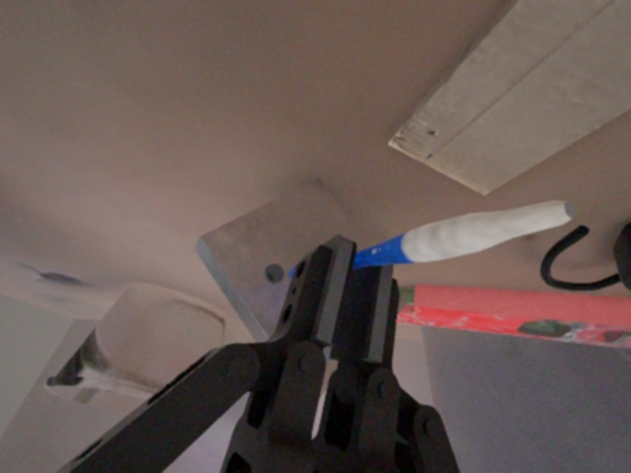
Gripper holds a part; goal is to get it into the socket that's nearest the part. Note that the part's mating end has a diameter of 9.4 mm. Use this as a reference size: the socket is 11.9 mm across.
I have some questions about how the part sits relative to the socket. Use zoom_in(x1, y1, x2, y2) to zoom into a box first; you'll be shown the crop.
zoom_in(230, 200, 360, 330)
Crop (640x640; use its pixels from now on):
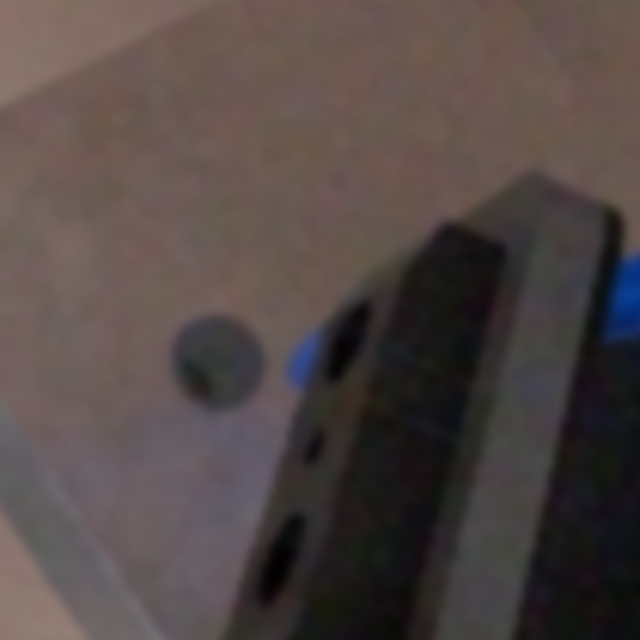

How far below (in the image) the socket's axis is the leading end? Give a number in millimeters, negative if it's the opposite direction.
1.4

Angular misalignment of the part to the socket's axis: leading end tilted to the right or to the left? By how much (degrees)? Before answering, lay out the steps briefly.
Leading end at (291, 375)
50 mm back along its center line: (461, 336)
If it were straight, that would be at (492, 242)
The difference has a component of 27.6 px to the left
At about 9.63 px/mm, that's 27.6 / 9.63 = 2.9 mm
Its rear end leans asin(2.9 / 50) = 3° that way, so its leading end points to the right
=> 3° right

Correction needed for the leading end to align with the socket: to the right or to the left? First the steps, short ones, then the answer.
Leading end at (291, 375), socket at (219, 361)
Gap along the axis ≈ 3.2 mm
Pushed straight in, it lands at (281, 381)
Its miss has a component of 63.4 px to the right
Scale that way ≈ 7.82 px/mm
Offset = 63.4 / 7.82 = 8.1 mm
=> left

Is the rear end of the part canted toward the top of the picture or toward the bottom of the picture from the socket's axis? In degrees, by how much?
11° down

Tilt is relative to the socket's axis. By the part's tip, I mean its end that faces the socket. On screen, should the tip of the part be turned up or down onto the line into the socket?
down
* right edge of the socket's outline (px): (266, 368)
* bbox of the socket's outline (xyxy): [171, 314, 265, 410]
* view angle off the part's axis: 18°
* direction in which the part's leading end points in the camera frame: [-0.39, 0.18, 0.90]
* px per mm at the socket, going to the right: 8.0
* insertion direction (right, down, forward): [-0.45, 0.35, 0.82]
